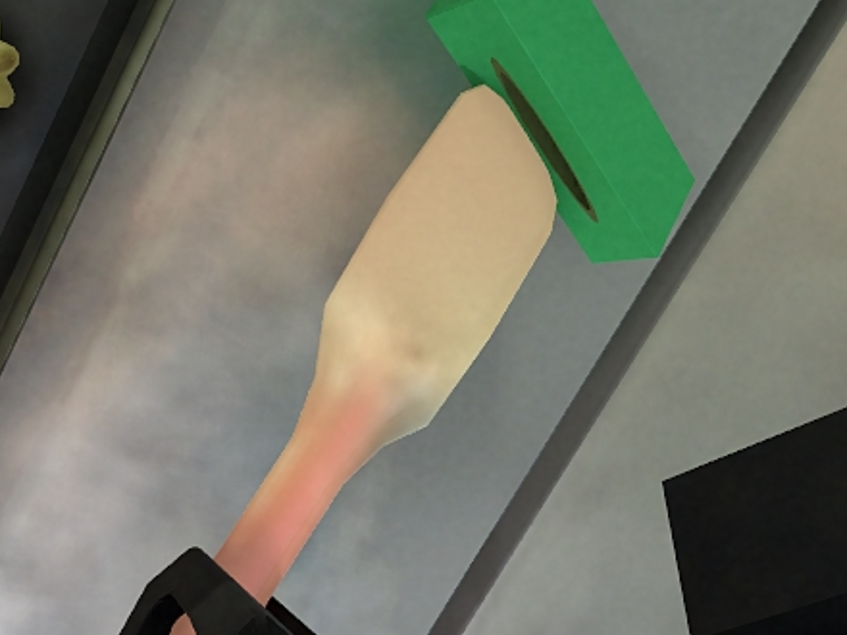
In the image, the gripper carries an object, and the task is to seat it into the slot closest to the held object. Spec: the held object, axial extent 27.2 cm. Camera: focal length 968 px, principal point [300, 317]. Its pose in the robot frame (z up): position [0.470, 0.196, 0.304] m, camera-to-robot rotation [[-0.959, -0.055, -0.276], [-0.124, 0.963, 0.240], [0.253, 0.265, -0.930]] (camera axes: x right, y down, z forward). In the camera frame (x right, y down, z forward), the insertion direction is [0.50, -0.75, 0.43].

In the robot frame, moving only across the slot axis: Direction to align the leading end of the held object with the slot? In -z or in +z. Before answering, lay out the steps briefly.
Move right ≈ 5.8 mm, along [-0.82, 0.35, 0.46]
Move away from the camera ≈ -1.0 mm, along [-0.14, 0.64, -0.75]
z: 5.8 × 0.46 + -1.0 × -0.75 = 3.4 mm
Answer: +z

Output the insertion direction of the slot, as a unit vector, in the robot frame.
[-0.56, -0.68, -0.47]

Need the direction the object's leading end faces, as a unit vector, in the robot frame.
[-0.58, -0.66, -0.48]

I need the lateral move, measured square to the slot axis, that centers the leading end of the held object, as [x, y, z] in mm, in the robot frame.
[-4.6, 1.4, 3.4]

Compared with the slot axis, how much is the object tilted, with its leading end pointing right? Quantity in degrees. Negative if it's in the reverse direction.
1

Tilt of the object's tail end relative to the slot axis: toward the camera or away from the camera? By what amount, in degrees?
Toward, 1°
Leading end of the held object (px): [526, 137]
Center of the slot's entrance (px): [547, 144]
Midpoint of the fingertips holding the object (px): [212, 593]
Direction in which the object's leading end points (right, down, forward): [0.52, -0.73, 0.45]
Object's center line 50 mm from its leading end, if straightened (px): [447, 269]
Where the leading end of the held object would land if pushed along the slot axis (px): [527, 136]
